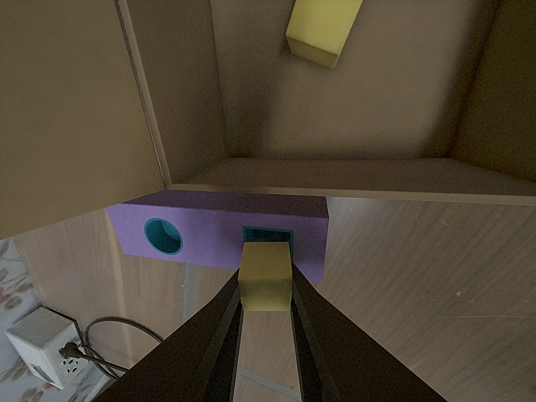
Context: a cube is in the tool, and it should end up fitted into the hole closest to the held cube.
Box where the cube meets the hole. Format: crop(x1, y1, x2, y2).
crop(220, 200, 320, 300)
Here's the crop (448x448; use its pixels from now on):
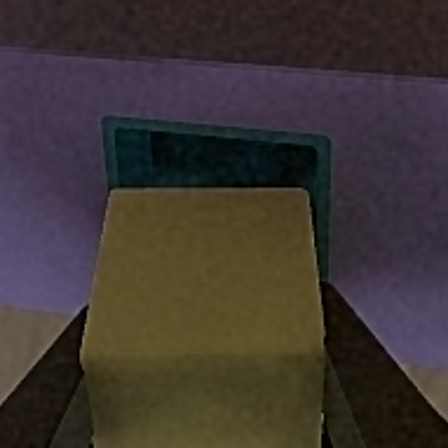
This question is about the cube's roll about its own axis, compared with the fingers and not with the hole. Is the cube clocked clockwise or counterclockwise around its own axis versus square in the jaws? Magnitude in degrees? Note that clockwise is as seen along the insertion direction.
0 degrees
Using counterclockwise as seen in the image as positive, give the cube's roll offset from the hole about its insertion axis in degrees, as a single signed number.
-2
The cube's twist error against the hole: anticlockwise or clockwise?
The twist error is clockwise.
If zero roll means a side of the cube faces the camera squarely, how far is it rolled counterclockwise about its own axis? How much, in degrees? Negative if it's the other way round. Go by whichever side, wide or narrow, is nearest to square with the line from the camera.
+2
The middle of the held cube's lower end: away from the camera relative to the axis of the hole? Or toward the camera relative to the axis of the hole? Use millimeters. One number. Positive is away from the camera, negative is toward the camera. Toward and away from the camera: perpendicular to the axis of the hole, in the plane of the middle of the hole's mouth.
+2.1
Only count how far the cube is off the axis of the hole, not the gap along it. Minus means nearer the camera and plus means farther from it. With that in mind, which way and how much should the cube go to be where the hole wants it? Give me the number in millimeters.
-2.1 mm
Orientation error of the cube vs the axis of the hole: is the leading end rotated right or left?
left
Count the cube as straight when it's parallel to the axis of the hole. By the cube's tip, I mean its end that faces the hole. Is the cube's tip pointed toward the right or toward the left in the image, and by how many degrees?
Toward the left, 13°
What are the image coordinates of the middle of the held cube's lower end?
(210, 257)
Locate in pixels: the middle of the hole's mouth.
(216, 222)
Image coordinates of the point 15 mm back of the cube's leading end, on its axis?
(208, 351)
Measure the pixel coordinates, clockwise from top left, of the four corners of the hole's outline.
(113, 126), (318, 145), (315, 313), (128, 287)
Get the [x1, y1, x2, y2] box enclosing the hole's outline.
[113, 126, 318, 313]
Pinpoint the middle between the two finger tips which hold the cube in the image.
(208, 328)
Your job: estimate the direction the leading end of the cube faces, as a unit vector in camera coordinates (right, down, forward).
[0.02, -0.49, 0.87]
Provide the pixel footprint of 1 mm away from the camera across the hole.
5.6
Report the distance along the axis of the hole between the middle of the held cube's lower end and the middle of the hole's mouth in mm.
4.8 mm
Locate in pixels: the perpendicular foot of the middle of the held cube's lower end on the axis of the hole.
(208, 243)
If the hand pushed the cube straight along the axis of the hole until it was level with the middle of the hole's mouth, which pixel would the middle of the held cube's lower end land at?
(218, 235)
